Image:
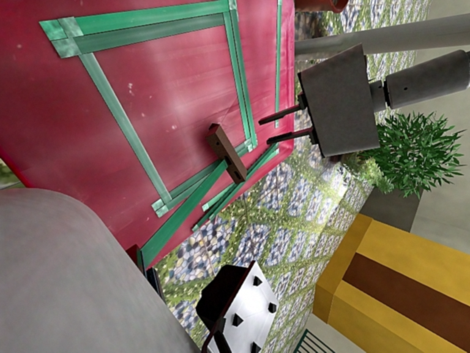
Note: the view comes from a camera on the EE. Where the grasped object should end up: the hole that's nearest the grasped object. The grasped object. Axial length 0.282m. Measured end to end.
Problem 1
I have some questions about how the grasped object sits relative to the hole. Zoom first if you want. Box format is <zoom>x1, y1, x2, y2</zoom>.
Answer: <zoom>170, 120, 270, 220</zoom>
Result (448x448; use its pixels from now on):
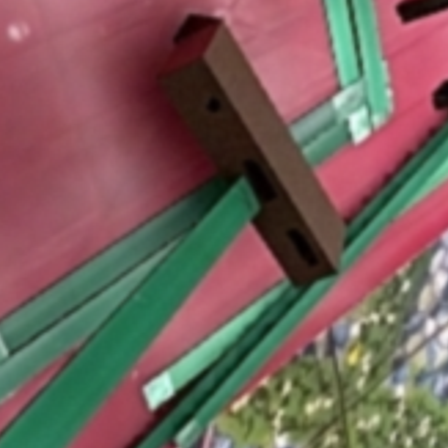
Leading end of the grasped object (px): (251, 191)
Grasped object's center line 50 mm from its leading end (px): (210, 239)
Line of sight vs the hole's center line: 34°
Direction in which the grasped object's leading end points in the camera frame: [0.26, -0.40, 0.88]
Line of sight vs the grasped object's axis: 27°
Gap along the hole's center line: 2.1 mm
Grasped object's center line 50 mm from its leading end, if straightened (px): (227, 266)
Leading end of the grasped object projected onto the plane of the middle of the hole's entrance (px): (252, 189)
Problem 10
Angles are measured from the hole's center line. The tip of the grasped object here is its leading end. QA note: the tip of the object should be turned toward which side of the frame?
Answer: Left
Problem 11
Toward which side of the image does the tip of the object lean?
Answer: Right
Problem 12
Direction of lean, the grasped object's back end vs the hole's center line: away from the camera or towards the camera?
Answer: Towards
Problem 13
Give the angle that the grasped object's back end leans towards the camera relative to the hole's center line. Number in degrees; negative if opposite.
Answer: 10
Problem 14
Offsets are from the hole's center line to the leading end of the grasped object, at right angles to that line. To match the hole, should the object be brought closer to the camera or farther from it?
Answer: Closer
